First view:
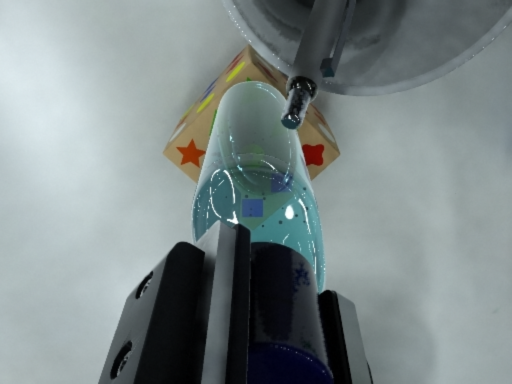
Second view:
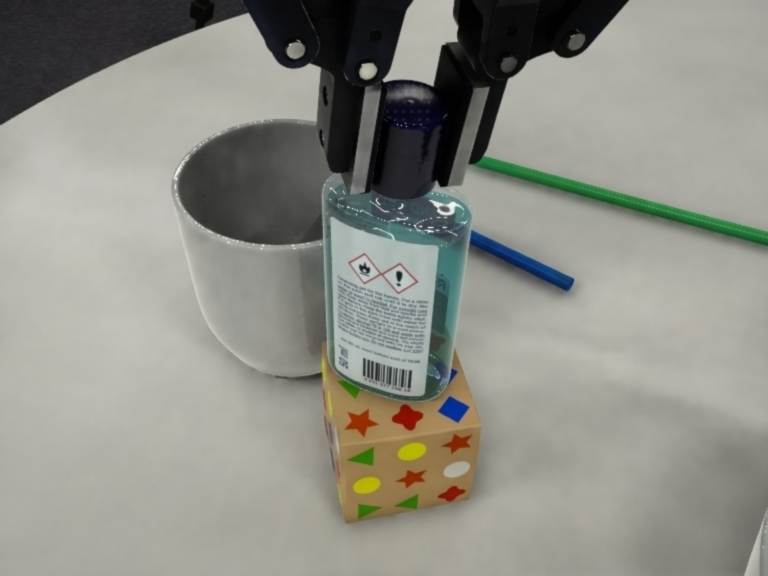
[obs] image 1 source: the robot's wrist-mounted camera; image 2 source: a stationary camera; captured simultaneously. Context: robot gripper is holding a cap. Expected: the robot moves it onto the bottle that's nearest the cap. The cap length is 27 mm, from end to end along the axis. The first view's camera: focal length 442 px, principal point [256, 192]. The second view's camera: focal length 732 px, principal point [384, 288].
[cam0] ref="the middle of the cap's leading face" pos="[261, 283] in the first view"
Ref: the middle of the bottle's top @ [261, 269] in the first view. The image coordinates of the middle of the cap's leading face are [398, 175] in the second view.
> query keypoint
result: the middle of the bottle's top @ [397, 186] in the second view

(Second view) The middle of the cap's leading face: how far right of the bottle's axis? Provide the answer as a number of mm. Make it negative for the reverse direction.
0
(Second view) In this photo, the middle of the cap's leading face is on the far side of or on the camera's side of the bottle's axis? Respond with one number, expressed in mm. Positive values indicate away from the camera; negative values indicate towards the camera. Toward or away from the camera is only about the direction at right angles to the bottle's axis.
0
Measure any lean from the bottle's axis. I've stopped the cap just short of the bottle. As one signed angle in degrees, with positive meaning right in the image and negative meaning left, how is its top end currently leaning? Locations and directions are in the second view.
5°
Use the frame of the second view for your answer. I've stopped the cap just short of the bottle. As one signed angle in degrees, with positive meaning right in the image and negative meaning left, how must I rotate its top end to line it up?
-5°
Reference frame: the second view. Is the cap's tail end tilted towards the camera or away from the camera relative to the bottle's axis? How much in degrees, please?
3° towards
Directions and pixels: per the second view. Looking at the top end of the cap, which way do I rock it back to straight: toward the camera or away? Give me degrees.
Away from the camera, 3°
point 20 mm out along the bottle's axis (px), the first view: [262, 334]
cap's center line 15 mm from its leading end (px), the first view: [261, 339]
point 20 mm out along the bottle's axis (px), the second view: [399, 131]
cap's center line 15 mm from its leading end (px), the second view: [404, 135]
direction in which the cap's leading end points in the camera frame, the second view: [-0.11, 0.67, 0.73]
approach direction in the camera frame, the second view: [-0.03, 0.72, 0.69]
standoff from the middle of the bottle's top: 5 mm
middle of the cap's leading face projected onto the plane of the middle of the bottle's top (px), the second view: [397, 187]
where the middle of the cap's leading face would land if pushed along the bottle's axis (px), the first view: [261, 270]
